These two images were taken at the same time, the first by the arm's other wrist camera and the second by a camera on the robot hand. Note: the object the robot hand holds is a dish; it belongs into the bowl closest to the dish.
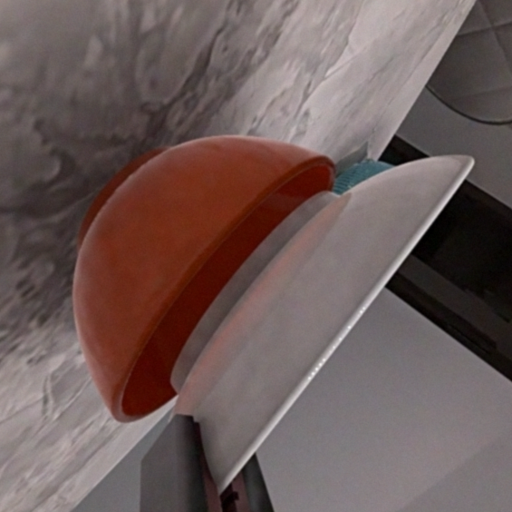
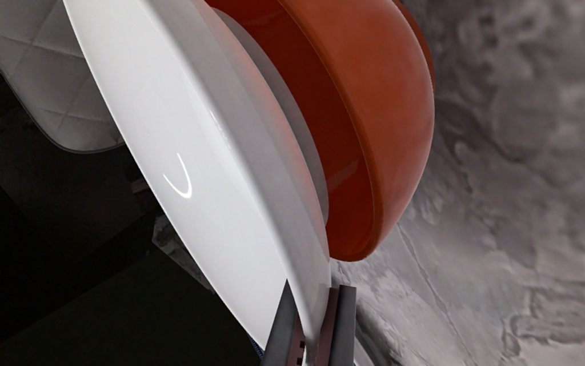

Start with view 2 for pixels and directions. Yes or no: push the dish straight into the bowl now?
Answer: No. Move the dish 5 mm closer to the camera. Then push it straight in.
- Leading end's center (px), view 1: (257, 289)
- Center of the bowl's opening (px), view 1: (240, 293)
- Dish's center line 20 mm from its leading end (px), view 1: (300, 325)
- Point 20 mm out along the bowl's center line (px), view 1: (283, 328)
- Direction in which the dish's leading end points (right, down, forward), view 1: [-0.76, -0.60, 0.24]
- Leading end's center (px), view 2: (251, 129)
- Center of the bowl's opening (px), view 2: (265, 121)
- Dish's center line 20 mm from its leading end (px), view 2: (202, 155)
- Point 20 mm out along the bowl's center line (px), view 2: (215, 148)
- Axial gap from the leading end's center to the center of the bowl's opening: 4 mm
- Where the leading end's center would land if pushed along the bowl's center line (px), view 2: (261, 124)
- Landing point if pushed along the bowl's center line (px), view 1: (248, 282)
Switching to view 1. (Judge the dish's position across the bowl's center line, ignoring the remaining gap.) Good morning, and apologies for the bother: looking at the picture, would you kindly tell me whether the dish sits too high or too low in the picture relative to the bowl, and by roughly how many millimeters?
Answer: Too high, by 5 mm
